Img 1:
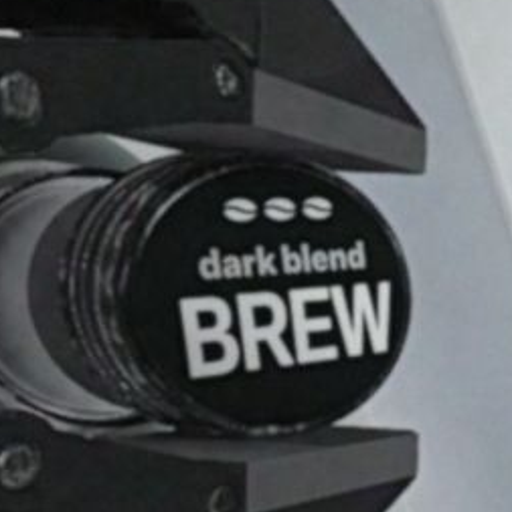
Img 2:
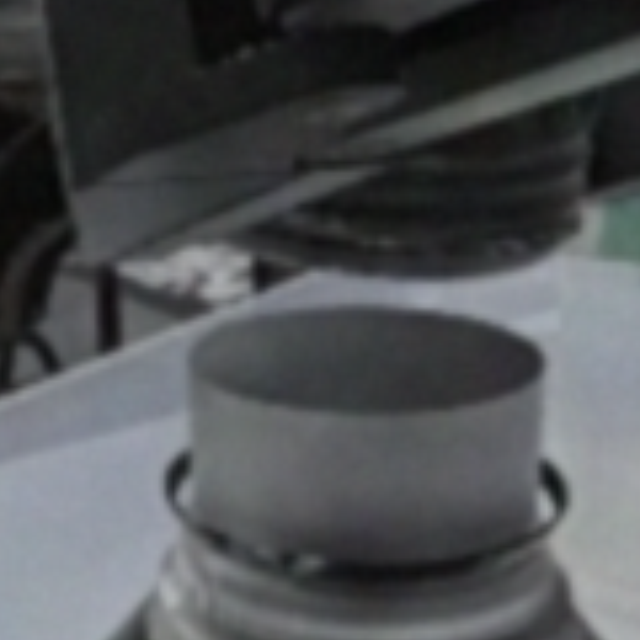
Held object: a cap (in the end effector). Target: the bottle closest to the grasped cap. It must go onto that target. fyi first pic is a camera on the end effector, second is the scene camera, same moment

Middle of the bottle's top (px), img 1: (163, 296)
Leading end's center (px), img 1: (219, 294)
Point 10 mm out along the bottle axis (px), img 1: (205, 294)
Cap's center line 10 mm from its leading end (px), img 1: (255, 295)
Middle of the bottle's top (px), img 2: (361, 353)
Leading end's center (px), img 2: (361, 218)
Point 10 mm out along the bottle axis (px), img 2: (361, 252)
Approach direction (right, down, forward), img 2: [0.05, 0.97, 0.24]
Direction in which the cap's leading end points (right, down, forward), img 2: [-0.05, 0.94, 0.33]
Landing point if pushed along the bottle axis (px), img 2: (361, 352)
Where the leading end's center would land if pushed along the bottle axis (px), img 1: (163, 296)
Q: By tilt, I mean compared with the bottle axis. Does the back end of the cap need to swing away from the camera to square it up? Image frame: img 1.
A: Yes
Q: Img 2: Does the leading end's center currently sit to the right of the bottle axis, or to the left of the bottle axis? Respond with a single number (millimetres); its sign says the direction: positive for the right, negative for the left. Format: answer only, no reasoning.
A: 0.0
